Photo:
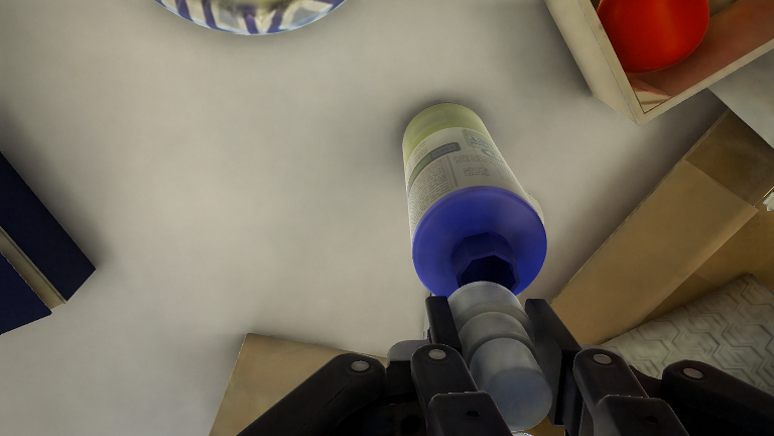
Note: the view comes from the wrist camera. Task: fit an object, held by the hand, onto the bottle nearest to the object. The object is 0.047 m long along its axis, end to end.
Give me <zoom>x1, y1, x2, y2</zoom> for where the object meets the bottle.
<zoom>360, 166, 630, 436</zoom>
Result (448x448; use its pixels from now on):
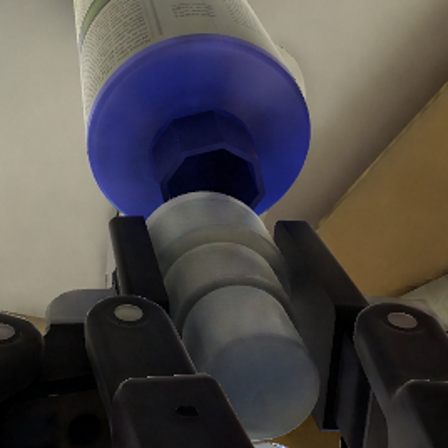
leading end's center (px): (201, 256)
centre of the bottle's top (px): (212, 189)
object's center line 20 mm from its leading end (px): (220, 302)
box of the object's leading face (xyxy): [132, 191, 270, 320]
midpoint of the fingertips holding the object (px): (204, 262)
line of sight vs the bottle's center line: 35 degrees
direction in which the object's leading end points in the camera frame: [0.00, -0.21, 0.98]
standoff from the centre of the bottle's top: 12 mm
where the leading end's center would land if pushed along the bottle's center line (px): (192, 221)
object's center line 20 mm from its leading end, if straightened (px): (219, 327)
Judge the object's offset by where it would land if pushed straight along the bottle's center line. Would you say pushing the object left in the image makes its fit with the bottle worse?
Yes
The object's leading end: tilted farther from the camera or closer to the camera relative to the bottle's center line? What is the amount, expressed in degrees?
14 degrees farther
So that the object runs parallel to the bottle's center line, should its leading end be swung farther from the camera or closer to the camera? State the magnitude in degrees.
14 degrees closer
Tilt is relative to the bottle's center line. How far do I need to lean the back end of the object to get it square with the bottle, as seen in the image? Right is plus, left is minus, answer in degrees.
-4°
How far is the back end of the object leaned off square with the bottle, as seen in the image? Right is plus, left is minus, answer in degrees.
4°
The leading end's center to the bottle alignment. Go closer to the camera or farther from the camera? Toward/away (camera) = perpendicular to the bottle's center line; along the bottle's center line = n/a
closer
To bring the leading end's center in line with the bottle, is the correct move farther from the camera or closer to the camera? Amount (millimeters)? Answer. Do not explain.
7 mm closer
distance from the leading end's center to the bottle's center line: 9 mm
